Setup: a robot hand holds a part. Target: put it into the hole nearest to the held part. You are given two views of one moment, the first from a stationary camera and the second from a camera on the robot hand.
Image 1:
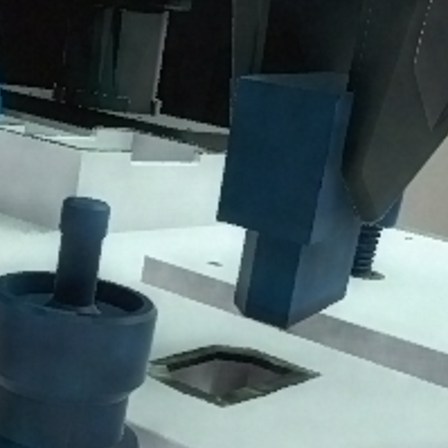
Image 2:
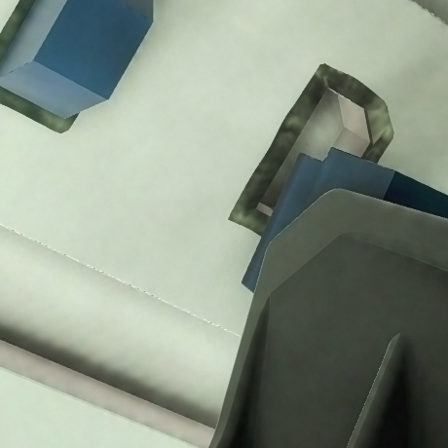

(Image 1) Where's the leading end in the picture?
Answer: [285, 303]

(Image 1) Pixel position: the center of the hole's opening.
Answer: [224, 370]

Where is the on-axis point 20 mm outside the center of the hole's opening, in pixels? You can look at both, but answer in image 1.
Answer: [258, 211]

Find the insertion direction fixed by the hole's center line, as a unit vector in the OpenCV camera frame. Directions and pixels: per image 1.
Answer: [-0.15, 0.91, 0.38]

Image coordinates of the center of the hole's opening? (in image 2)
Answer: [321, 165]

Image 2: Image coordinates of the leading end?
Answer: [300, 230]

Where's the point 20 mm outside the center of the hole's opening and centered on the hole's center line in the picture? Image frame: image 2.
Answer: [384, 210]

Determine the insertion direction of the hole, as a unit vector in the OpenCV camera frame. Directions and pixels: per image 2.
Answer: [-0.34, -0.25, 0.91]

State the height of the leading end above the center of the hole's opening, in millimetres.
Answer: 9 mm

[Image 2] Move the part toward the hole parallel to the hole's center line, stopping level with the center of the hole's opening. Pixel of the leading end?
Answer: [278, 210]

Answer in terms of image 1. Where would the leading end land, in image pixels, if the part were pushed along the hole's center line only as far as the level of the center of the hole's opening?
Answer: [270, 366]

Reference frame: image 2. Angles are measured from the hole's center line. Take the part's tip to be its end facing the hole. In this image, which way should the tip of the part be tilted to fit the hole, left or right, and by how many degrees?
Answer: Right, 2 degrees

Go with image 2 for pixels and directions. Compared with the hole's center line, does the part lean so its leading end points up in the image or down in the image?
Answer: Down

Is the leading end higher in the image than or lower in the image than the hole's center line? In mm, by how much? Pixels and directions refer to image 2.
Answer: Lower, 5 mm

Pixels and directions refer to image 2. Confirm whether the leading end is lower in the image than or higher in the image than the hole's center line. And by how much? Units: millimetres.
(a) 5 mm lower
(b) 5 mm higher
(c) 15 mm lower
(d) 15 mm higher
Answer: a

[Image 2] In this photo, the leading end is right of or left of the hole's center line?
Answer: Left

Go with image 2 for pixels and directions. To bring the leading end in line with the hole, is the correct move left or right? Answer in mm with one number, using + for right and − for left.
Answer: 6

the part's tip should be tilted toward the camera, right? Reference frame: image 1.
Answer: yes

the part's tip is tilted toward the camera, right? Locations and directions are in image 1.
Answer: no

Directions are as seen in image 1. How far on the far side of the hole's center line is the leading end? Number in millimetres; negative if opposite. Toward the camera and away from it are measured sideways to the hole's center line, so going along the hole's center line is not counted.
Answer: 6

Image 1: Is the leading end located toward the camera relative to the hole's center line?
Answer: No
